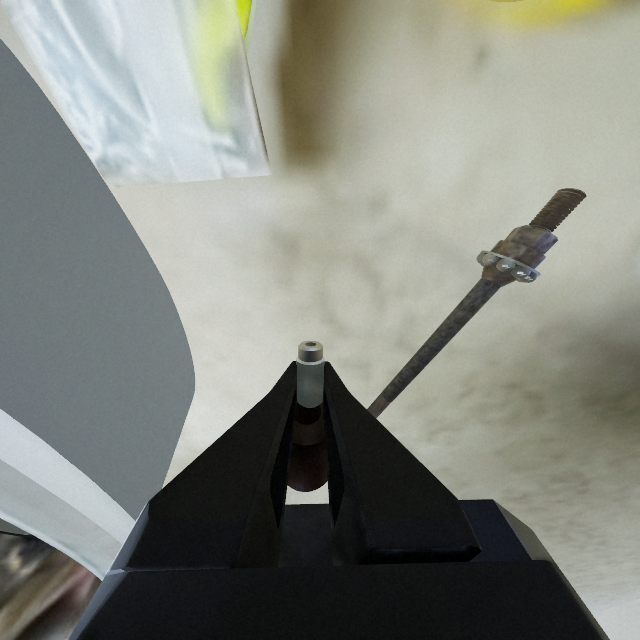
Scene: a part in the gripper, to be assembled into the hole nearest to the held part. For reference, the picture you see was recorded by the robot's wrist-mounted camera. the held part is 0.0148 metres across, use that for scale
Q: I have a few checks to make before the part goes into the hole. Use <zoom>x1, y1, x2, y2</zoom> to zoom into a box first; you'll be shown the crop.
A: <zoom>240, 330, 380, 470</zoom>
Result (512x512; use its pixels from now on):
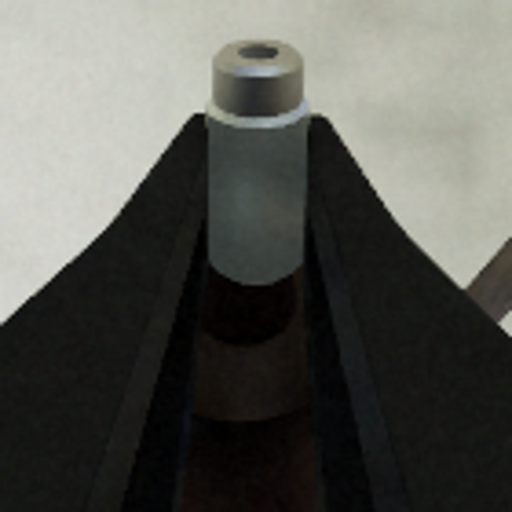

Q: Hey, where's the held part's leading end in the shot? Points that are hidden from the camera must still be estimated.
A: (256, 261)

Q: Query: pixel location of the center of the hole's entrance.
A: (245, 296)

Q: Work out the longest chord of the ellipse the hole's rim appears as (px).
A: 107 px

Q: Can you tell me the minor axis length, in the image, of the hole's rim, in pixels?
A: 92 px

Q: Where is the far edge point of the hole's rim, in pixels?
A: (245, 252)

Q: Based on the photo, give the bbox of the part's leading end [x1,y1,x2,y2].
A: [210, 233, 301, 292]

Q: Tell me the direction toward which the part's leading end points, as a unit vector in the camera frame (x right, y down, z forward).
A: [-0.02, 0.97, 0.23]

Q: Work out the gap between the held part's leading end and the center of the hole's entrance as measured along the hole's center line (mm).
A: 8.3 mm

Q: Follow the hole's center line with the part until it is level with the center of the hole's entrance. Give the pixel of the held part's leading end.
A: (255, 298)

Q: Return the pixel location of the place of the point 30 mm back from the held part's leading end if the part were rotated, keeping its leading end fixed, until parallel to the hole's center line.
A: (258, 103)

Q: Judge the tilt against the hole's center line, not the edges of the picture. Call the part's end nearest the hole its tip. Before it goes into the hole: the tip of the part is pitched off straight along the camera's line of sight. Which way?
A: Toward the lens

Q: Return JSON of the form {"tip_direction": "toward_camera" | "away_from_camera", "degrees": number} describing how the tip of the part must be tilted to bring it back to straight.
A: {"tip_direction": "away_from_camera", "degrees": 13}
